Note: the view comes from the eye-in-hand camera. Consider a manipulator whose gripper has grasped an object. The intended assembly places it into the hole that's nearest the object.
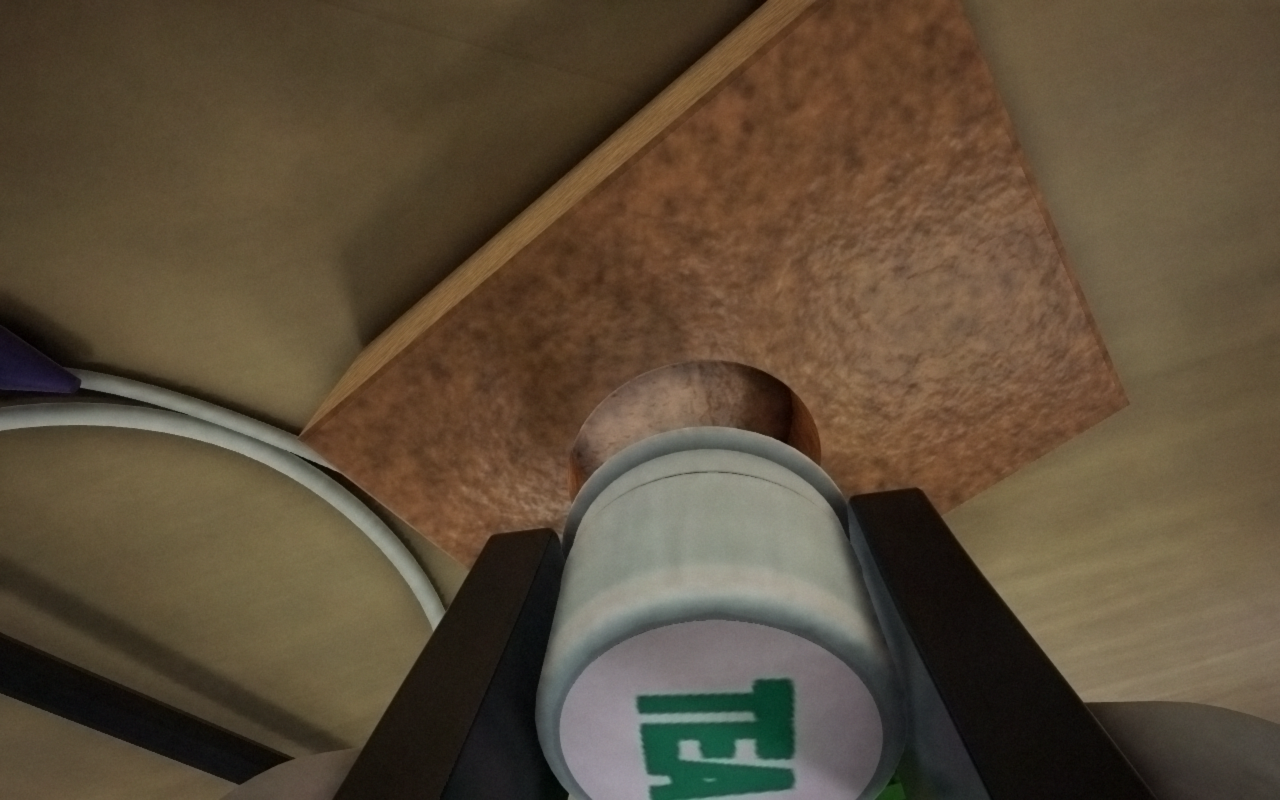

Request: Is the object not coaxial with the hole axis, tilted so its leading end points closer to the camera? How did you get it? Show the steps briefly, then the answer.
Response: Leading end at (707, 556)
20 mm back along its center line: (716, 705)
If it were straight, that would be at (750, 719)
The difference has a component of 18.2 px closer to the camera
At about 7.48 px/mm, that's 18.2 / 7.48 = 2.4 mm
Its tail end leans asin(2.4 / 20) = 7° that way, so its leading end points farther from the camera
So: no

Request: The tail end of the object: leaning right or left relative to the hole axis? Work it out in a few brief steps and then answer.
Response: Leading end at (707, 556)
20 mm back along its center line: (716, 705)
If it were straight, that would be at (750, 719)
The difference has a component of 29.1 px left
At about 11.88 px/mm, that's 29.1 / 11.88 = 2.4 mm
Its tail end leans asin(2.4 / 20) = 7° that way, so its leading end points right
So: left

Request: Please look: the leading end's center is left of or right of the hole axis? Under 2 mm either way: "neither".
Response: neither

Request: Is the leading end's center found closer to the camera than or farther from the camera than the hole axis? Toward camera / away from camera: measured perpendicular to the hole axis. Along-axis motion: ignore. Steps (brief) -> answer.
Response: Leading end at (707, 556), hole at (695, 476)
Gap along the axis ≈ 23.3 mm
Pushed straight in, it lands at (678, 445)
Its miss has a component of 33.9 px closer to the camera
Scale that way ≈ 5.58 px/mm
Offset = 33.9 / 5.58 = 6.1 mm
So: closer
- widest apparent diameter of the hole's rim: 256 px
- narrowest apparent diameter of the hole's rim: 208 px
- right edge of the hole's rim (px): (820, 442)
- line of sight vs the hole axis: 37°
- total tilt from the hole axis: 10°
